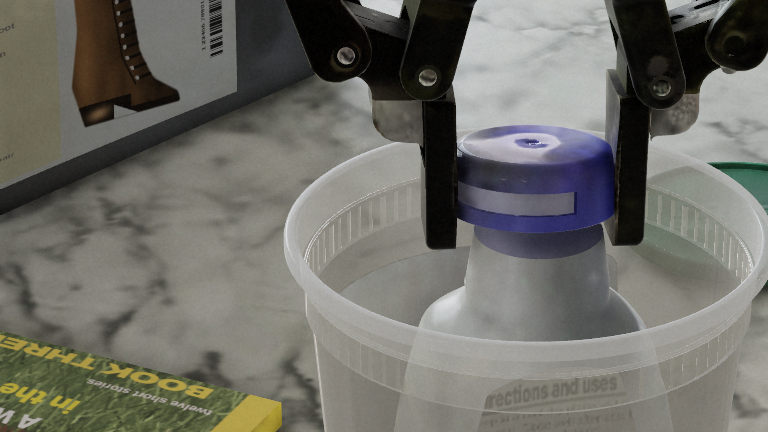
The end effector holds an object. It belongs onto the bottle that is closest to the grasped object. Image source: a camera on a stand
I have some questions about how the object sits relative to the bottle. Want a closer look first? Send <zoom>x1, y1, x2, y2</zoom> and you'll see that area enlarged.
<zoom>430, 80, 660, 310</zoom>
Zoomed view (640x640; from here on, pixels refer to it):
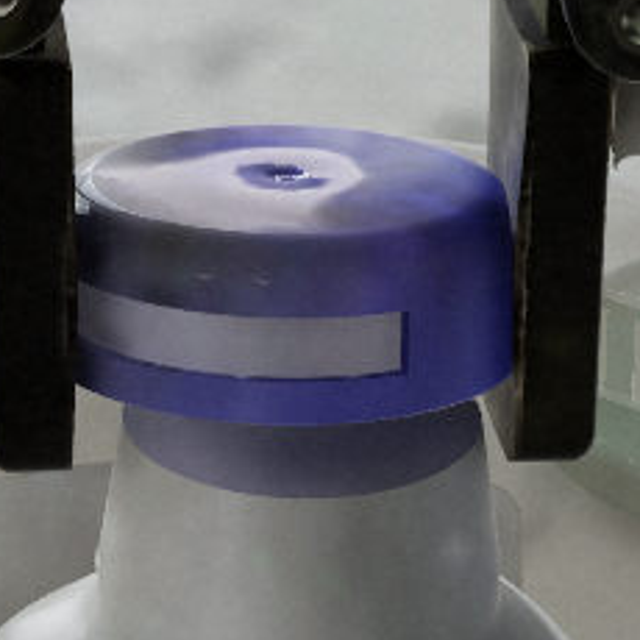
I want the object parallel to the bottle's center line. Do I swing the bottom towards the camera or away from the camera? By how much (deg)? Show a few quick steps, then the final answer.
Bottom at (281, 352)
10 mm back along its center line: (284, 239)
If it were straight, that would be at (283, 246)
The difference has a component of 7.8 px away from the camera
At about 5.13 px/mm, that's 7.8 / 5.13 = 1.5 mm
Its rear end leans asin(1.5 / 10) = 9° that way, so its bottom points towards the camera
Final answer: Away, 9 degrees
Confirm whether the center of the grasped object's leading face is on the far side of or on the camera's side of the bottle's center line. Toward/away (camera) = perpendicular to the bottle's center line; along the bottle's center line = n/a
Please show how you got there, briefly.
Bottom at (281, 352), bottle at (302, 415)
Gap along the axis ≈ 3.6 mm
Pushed straight on, it lands at (281, 390)
Its miss has a component of 25.0 px away from the camera
Scale that way ≈ 5.33 px/mm
Offset = 25.0 / 5.33 = 4.7 mm
Final answer: Far side
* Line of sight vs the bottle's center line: 63 degrees
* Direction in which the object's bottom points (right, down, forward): [0.00, 0.95, 0.31]
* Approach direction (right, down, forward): [0.01, 0.89, 0.45]
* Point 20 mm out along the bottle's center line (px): (306, 201)
